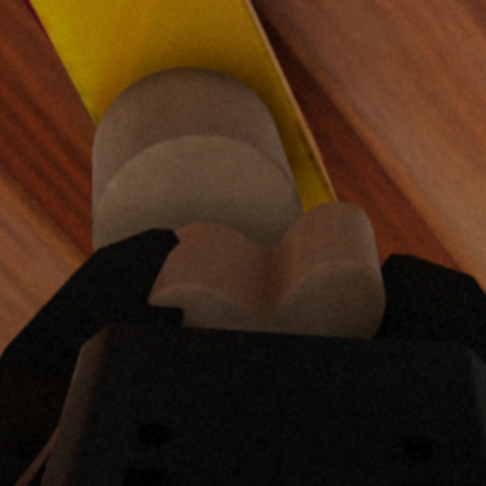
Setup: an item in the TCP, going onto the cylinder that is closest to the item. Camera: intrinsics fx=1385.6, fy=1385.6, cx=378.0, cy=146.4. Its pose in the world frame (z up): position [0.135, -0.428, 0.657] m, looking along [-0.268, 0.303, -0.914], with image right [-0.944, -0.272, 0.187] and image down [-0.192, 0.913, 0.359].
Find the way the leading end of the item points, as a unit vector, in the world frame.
[-0.17, 0.12, -0.98]
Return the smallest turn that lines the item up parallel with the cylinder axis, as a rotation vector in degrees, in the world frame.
[-7, -10, 0]
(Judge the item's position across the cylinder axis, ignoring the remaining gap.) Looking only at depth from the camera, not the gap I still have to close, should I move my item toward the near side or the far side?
Toward the near side.
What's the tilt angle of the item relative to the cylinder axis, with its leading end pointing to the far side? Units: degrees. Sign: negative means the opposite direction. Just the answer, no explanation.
+10
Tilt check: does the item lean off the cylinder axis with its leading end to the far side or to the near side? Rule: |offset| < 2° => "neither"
Far side
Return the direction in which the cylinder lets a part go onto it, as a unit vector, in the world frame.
[0.00, 0.00, -1.00]
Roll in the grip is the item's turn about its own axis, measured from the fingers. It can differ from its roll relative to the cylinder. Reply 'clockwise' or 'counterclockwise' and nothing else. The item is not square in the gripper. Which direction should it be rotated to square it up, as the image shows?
clockwise
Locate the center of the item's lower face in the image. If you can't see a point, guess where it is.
(282, 311)
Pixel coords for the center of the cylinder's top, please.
(200, 233)
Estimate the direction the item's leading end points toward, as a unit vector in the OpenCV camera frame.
[-0.05, -0.21, 0.98]
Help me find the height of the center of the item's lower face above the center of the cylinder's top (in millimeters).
16.6
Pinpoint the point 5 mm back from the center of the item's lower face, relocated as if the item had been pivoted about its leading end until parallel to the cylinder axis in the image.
(287, 330)
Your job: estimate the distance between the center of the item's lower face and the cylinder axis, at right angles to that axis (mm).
9.7
